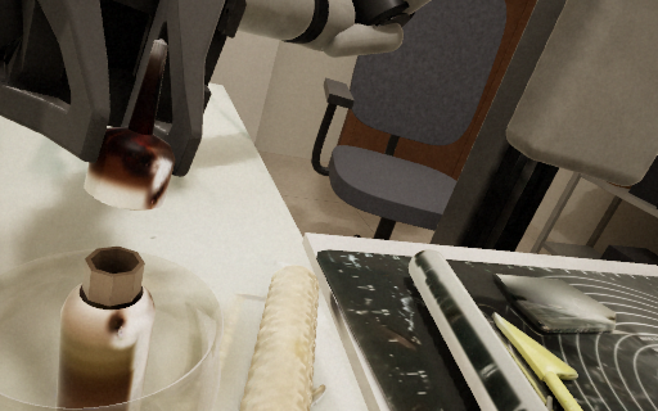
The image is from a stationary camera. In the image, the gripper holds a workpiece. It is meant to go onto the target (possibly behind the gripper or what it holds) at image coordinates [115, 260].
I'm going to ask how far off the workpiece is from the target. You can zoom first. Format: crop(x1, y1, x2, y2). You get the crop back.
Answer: crop(0, 20, 370, 390)
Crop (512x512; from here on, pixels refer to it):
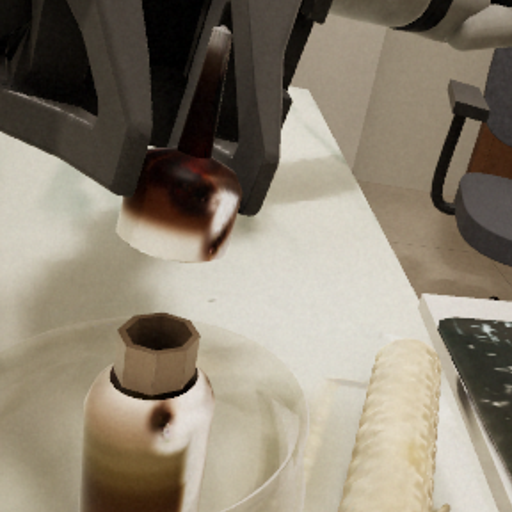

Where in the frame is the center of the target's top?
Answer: (159, 332)

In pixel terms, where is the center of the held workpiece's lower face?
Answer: (172, 244)

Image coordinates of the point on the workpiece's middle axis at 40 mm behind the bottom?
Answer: (220, 43)

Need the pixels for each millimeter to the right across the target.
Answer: 5.2

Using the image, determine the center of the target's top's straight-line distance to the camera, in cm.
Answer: 14.7 cm

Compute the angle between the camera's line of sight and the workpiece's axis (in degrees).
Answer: 69.6 degrees

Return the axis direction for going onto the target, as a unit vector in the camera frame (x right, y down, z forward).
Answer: [-0.29, 0.88, 0.39]

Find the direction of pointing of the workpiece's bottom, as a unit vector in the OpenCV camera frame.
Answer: [-0.33, 0.91, 0.25]

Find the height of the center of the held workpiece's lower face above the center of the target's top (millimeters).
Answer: 20.9 mm

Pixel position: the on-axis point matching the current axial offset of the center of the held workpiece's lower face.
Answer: (170, 245)

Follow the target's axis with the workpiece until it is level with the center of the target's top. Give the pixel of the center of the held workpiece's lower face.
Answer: (161, 332)

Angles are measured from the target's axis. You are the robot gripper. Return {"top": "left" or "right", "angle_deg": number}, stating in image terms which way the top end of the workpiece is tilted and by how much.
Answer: {"top": "right", "angle_deg": 5.2}

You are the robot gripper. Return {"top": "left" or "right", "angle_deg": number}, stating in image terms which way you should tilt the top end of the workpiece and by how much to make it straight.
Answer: {"top": "left", "angle_deg": 5.2}

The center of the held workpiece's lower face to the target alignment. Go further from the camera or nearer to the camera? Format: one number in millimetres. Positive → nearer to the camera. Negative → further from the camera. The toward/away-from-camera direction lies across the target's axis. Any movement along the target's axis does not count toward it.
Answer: +0.2

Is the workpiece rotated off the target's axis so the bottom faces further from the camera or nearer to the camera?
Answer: nearer
